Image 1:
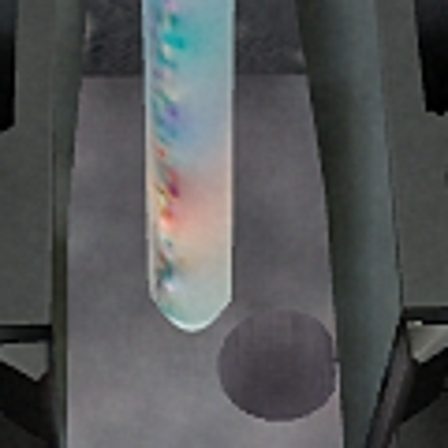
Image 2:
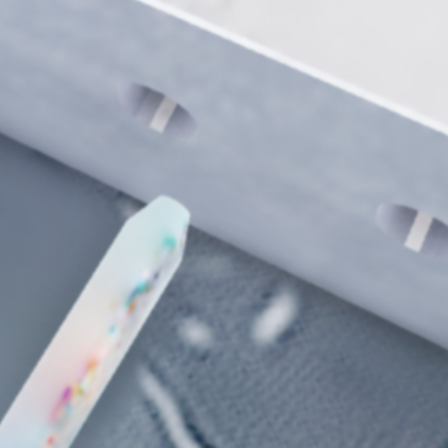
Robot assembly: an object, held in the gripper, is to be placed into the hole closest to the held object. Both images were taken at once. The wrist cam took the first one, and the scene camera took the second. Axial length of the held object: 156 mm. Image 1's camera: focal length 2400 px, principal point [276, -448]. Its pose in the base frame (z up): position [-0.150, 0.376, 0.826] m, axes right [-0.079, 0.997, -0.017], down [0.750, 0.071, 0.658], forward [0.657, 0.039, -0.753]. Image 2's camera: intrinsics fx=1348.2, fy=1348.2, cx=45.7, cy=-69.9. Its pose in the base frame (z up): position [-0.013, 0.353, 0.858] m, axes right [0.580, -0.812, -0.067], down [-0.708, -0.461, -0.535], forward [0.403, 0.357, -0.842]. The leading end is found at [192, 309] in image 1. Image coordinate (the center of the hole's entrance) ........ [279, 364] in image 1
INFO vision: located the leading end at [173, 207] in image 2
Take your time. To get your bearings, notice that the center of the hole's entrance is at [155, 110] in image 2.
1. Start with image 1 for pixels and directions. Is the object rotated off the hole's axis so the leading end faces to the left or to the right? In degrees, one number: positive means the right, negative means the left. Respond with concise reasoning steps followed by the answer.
Leading end at [192, 309]
30 mm back along its center line: [191, 113]
If it were straight, that would be at [167, 98]
The difference has a component of 22.3 px to the right
At about 12.94 px/mm, that's 22.3 / 12.94 = 1.7 mm
Its tail end leans asin(1.7 / 30) = 3° that way, so its leading end points to the left
Answer: -3

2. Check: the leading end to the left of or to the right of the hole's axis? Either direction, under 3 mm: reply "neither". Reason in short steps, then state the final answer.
Leading end at [192, 309], hole at [279, 364]
Gap along the axis ≈ 9.8 mm
Pushed straight in, it lands at [199, 369]
Its miss has a component of 80.3 px to the left
Scale that way ≈ 11.31 px/mm
Offset = 80.3 / 11.31 = 7.1 mm
Answer: Left

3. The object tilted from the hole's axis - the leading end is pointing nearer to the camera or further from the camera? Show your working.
If it were straight, the object would be seen about 32° from end-on
It's seen about 29° from end-on
Its tail end leans 32 - 29 = 3° nearer to the camera, so its leading end points further from the camera
Answer: Further
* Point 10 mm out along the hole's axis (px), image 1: [275, 302]
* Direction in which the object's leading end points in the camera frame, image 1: [-0.02, 0.72, 0.69]
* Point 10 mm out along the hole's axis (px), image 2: [116, 182]
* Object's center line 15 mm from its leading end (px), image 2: [104, 320]
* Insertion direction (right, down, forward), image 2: [0.48, -0.76, 0.44]
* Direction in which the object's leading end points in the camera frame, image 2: [0.53, -0.71, 0.46]
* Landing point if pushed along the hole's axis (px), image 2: [211, 134]

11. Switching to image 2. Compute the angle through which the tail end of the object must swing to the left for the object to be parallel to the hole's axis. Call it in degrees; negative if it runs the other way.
-4

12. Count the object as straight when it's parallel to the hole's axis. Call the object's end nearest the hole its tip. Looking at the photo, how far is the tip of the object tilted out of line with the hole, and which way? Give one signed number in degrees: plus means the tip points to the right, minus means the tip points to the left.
4°
